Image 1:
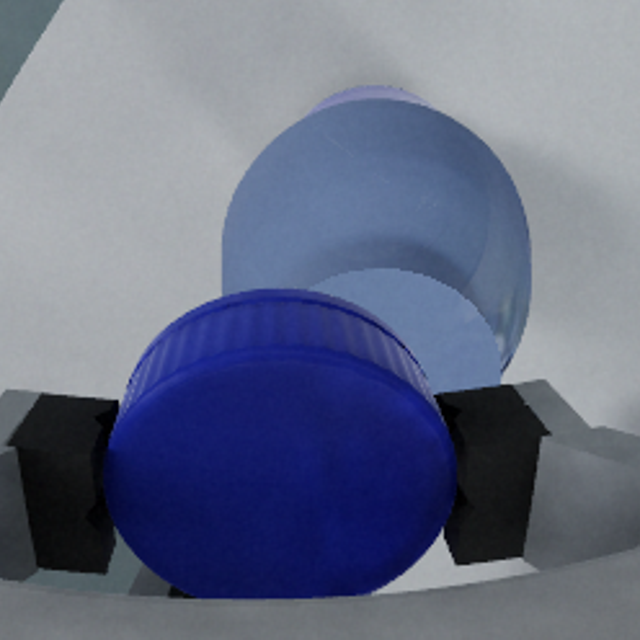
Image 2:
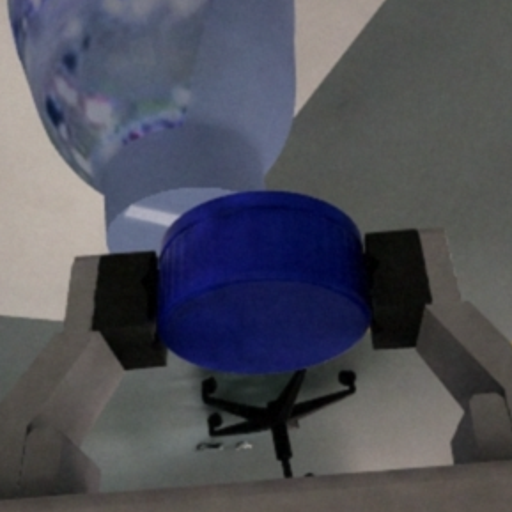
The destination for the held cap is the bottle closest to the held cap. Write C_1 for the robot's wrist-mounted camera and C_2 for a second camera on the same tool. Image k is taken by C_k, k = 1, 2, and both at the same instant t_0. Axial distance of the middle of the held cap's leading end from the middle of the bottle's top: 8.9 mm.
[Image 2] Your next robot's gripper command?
Swing the held cap's back end 8 degrees right, pivoting on its leading end. Move the held cap 13.5 mm left and 3.2 mm farther from the camera. Then push it straight on.
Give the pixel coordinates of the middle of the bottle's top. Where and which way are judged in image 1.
(381, 381)
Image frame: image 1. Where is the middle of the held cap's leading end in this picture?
(277, 425)
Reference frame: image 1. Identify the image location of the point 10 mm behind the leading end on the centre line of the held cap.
(278, 464)
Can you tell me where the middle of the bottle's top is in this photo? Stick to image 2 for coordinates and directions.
(192, 238)
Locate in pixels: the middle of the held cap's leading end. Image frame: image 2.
(262, 253)
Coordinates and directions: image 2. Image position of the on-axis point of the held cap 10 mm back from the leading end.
(264, 296)
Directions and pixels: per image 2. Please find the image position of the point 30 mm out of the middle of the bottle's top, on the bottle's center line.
(212, 369)
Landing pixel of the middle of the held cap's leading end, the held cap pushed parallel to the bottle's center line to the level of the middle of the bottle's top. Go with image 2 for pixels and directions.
(254, 217)
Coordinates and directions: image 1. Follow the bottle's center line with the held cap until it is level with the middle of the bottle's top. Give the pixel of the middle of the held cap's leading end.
(285, 396)
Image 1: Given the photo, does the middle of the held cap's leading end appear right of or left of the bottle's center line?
left
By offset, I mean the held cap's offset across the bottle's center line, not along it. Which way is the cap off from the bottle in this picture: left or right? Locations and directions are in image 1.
left
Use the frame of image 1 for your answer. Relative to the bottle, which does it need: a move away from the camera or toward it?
toward
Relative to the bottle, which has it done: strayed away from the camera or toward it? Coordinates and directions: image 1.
away
